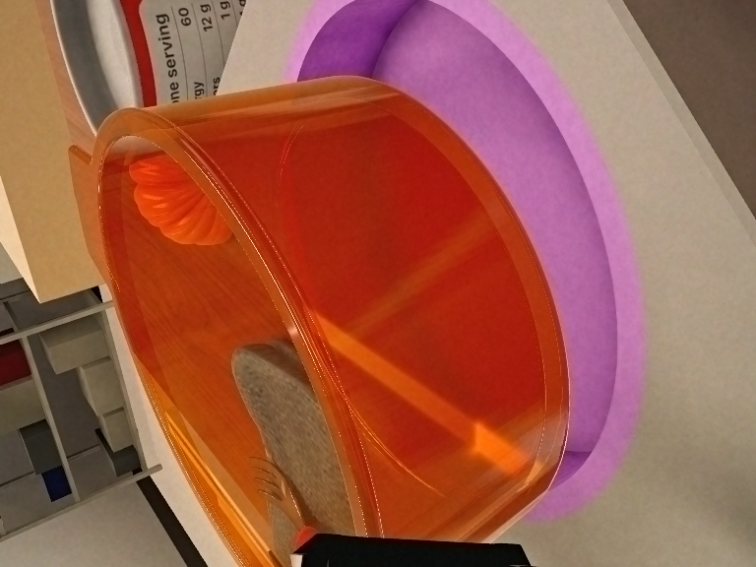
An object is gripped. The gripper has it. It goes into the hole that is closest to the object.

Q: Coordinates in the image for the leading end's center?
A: (399, 304)
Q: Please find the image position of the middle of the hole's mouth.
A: (414, 260)
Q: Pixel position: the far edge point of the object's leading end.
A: (313, 334)
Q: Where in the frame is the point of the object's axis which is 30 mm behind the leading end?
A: (251, 371)
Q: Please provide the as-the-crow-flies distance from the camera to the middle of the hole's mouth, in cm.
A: 13.2 cm
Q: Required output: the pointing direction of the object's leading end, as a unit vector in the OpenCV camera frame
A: [0.80, -0.34, 0.49]
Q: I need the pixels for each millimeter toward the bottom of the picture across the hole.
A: 5.8
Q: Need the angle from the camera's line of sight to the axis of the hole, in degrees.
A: 58°
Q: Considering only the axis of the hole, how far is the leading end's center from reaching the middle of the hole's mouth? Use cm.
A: 0.2 cm
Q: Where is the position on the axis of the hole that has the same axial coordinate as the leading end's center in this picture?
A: (407, 263)
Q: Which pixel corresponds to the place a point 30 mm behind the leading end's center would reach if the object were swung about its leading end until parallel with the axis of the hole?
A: (248, 366)
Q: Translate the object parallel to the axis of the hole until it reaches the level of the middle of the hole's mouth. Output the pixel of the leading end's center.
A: (406, 301)
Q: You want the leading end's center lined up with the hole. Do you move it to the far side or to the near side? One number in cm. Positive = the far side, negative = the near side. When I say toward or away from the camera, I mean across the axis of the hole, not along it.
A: -0.8
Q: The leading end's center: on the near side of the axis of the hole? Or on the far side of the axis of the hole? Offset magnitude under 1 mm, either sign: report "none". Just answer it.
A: Far side
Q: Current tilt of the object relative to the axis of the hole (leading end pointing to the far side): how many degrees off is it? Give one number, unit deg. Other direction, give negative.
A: 1
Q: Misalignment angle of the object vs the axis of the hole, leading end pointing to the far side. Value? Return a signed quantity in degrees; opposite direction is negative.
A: 1
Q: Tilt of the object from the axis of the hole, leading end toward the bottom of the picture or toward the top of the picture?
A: Up
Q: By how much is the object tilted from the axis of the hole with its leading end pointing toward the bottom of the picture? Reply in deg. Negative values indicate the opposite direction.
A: -2
